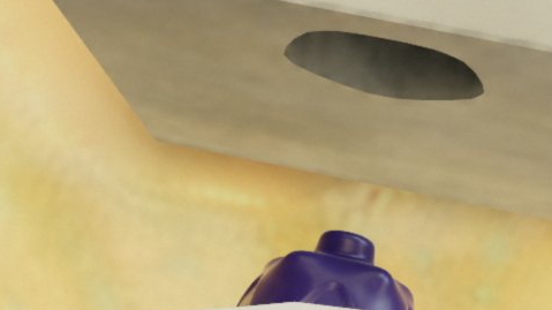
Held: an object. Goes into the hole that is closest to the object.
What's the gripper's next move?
Tilt the object's rear end 3 degrees farther from the camera, pivoting on its leading end. Shift the object 1.9 mm farther from the camera. Then slide it straight in.
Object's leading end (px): [349, 233]
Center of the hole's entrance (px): [383, 68]
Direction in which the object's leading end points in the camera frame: [0.23, -0.97, 0.05]
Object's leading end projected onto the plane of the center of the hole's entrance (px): [385, 64]
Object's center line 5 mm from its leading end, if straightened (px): [341, 272]
